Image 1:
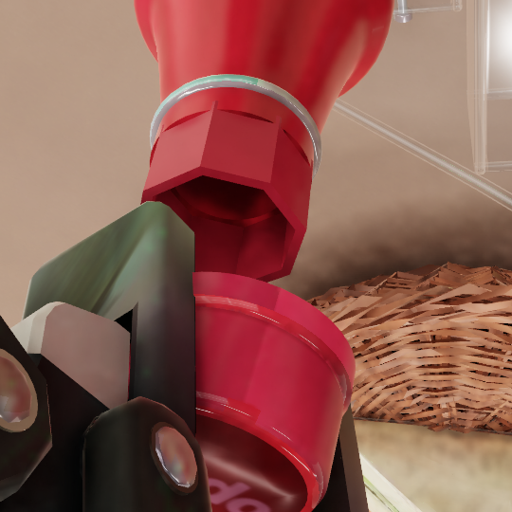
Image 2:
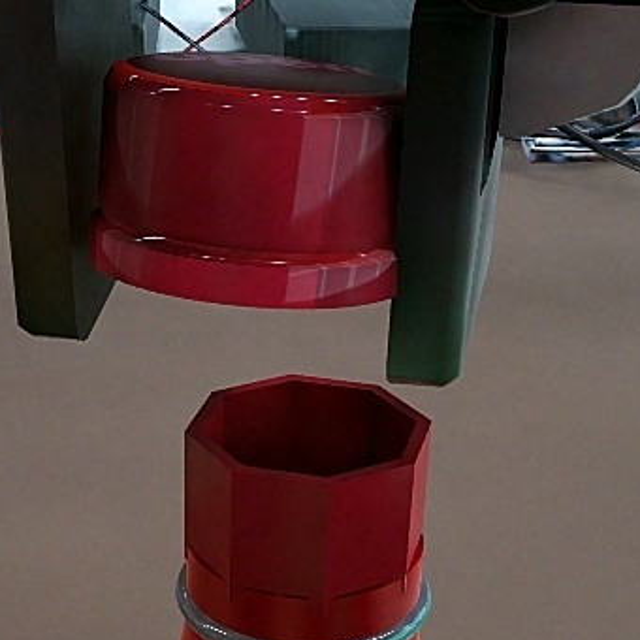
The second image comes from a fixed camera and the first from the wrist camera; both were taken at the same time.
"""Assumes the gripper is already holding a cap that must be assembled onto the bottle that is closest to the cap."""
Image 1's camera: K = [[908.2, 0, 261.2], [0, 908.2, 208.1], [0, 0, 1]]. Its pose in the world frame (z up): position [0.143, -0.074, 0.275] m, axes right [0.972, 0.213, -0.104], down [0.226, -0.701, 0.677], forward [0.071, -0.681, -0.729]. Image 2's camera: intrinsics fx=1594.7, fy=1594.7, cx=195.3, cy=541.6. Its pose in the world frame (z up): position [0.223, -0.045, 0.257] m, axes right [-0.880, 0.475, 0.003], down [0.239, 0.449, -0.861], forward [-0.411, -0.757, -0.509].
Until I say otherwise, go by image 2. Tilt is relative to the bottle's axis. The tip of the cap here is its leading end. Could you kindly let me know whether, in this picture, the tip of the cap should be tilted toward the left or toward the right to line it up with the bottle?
The tip should be tilted toward the right.
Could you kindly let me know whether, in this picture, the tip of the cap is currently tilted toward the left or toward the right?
The tip is tilted toward the left.
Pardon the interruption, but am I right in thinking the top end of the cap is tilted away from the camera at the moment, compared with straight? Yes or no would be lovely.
Yes
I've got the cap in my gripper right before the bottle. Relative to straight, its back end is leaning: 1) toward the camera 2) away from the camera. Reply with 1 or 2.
2
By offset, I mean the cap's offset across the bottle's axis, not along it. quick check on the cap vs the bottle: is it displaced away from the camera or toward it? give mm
toward the camera, 1 mm
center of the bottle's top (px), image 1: (218, 234)
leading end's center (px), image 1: (241, 349)
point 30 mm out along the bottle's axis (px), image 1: (182, 419)
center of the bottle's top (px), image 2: (308, 425)
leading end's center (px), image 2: (247, 267)
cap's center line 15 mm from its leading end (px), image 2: (263, 99)
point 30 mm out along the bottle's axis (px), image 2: (322, 117)
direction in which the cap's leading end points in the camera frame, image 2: [-0.08, 0.92, 0.39]
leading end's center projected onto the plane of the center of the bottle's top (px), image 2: (244, 427)
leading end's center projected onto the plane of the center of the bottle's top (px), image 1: (255, 256)
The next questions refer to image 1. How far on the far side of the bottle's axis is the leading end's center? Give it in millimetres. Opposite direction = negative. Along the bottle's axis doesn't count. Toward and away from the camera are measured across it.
3
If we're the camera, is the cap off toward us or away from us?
away from us
